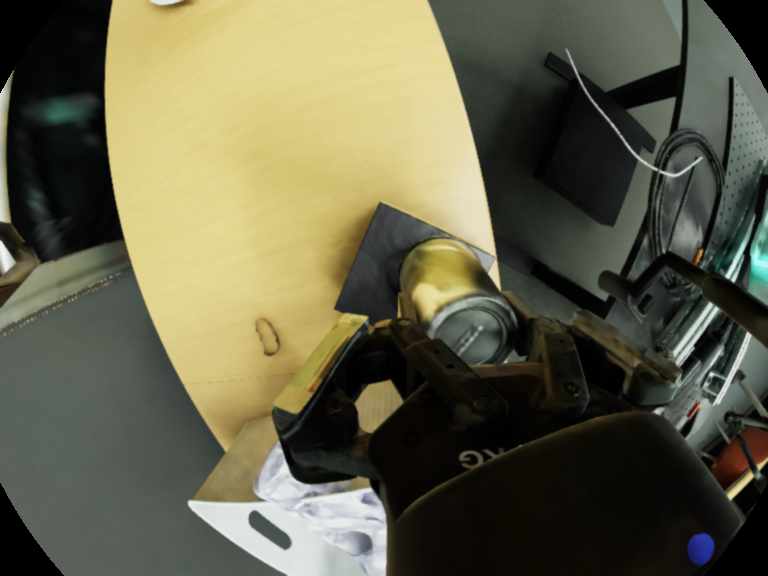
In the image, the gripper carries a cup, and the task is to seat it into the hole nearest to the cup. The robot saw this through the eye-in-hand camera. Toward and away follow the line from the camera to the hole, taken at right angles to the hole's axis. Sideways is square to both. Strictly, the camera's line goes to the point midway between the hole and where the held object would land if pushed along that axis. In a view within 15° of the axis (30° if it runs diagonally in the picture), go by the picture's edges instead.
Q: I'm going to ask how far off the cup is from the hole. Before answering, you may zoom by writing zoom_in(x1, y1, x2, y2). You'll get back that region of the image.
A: zoom_in(310, 160, 510, 360)
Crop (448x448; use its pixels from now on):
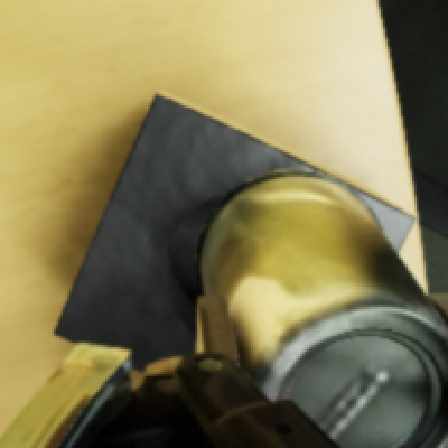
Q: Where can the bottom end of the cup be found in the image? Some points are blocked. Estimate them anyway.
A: x=293, y=264
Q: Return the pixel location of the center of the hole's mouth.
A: x=253, y=274
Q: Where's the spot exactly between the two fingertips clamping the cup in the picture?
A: x=325, y=325
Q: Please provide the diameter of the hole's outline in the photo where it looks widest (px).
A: 176 px
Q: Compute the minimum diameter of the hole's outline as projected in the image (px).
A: 166 px
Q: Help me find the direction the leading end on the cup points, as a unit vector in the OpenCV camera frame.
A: [0.02, -0.35, 0.94]
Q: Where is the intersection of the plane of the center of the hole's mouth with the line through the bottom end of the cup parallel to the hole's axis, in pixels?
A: x=284, y=247
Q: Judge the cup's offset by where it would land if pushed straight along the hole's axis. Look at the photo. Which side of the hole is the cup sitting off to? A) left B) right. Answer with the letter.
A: B
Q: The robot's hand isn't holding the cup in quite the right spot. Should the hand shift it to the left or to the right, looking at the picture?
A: It should shift it to the left.
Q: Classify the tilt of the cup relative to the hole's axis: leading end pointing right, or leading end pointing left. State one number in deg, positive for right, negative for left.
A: 0
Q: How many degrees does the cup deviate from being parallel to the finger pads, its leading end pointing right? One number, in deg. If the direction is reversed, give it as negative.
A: 0
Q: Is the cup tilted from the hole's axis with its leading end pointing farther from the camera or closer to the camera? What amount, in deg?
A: closer, 3°
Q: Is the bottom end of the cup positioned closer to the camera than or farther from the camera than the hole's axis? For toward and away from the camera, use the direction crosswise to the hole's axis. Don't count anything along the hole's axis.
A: closer
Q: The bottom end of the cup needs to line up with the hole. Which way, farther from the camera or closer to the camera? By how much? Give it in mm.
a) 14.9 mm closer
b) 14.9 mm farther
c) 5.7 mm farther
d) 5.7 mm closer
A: c
